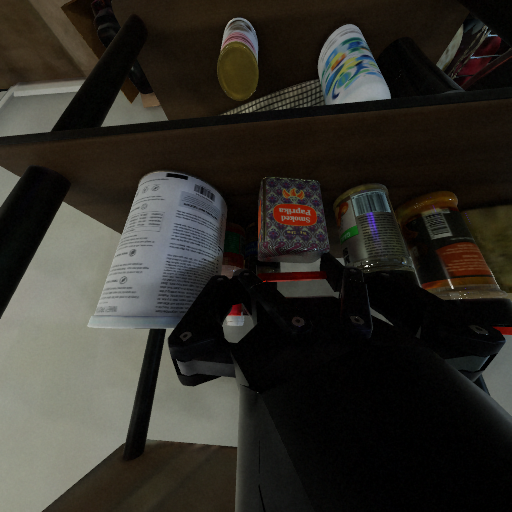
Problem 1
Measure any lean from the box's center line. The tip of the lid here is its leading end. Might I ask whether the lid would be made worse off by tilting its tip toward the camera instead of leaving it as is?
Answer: Yes
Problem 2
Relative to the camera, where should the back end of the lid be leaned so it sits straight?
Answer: Toward the camera
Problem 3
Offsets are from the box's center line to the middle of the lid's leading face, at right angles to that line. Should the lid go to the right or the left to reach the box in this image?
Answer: The right
